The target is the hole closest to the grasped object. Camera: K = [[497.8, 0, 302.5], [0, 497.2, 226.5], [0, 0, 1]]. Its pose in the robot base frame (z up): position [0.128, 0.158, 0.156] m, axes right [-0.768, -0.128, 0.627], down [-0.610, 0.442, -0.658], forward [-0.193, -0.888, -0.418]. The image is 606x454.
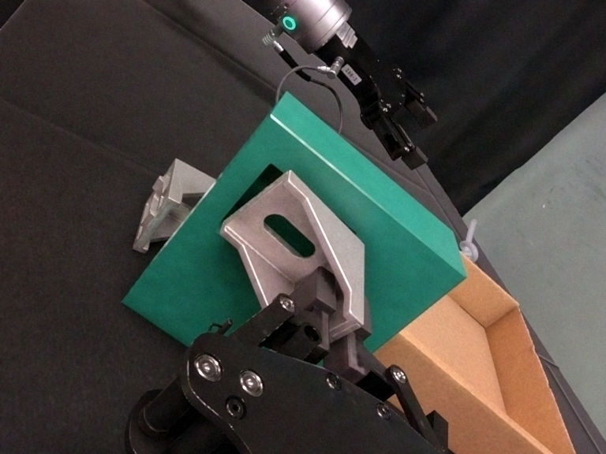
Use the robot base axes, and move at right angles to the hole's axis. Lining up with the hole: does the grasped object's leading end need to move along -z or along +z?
-z

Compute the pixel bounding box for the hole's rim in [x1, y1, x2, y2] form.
[213, 162, 362, 295]

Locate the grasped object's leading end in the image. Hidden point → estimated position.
x=295, y=230

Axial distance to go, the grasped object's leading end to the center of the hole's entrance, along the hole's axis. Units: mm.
3 mm

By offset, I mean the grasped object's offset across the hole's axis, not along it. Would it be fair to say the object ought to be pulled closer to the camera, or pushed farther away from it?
pushed

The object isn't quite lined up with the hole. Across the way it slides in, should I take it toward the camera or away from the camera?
away

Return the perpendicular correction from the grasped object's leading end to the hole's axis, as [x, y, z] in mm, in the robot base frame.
[1.2, 0.0, -4.8]

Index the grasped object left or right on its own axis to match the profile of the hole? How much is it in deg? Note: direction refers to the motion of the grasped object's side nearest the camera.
8° left

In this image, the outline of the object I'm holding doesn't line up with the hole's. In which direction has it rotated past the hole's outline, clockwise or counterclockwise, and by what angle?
Clockwise, 8°.

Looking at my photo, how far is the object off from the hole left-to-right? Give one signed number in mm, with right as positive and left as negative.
+3 mm

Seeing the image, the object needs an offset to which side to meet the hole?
The left

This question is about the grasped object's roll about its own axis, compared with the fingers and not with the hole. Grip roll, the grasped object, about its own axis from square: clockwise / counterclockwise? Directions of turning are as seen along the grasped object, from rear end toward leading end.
Clockwise

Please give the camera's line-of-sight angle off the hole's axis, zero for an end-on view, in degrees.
29

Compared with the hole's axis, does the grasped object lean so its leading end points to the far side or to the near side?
Near side

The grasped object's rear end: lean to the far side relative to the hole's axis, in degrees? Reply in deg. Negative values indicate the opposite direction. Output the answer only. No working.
9

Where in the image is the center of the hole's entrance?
x=286, y=233

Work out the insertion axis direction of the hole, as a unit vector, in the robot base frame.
[0.02, -1.00, 0.00]

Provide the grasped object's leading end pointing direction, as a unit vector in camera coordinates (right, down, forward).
[0.12, -0.59, 0.80]

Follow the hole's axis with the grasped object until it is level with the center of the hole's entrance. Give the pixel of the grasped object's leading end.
x=296, y=226

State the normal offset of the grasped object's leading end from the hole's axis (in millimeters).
5
